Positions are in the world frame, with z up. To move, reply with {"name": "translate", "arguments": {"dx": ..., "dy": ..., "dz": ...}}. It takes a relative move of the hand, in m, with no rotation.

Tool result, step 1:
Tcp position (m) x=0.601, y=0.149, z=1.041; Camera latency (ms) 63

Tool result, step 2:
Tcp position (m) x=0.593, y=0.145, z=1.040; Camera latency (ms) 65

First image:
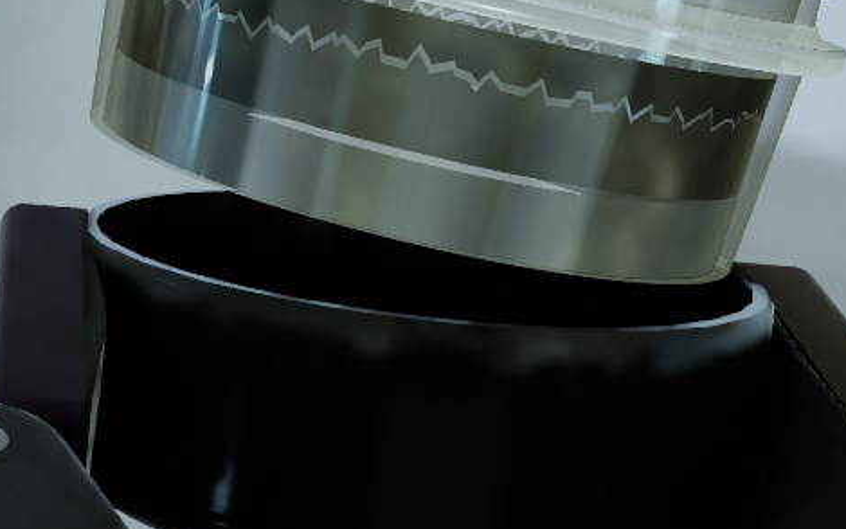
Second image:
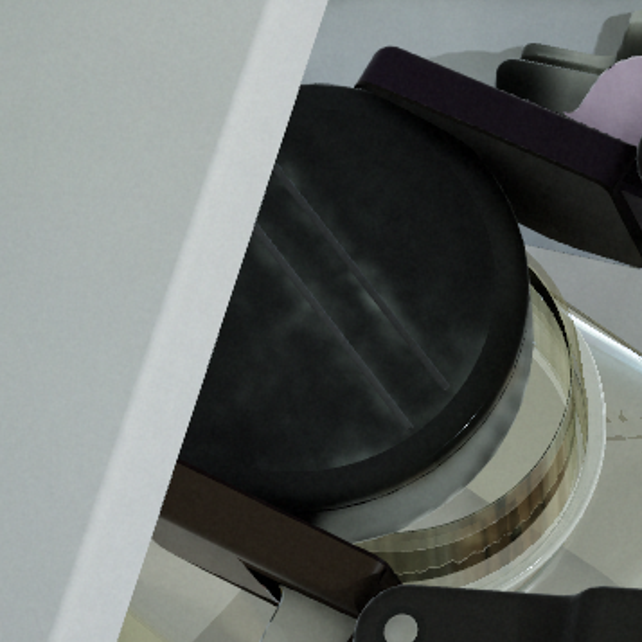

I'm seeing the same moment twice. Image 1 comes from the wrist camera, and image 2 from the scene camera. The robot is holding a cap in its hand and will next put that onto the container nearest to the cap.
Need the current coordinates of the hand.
x=0.593, y=0.145, z=1.040
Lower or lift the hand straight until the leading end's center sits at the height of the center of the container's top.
{"name": "translate", "arguments": {"dx": 0.000, "dy": 0.000, "dz": -0.006}}
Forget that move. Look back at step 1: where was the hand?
x=0.601, y=0.149, z=1.041
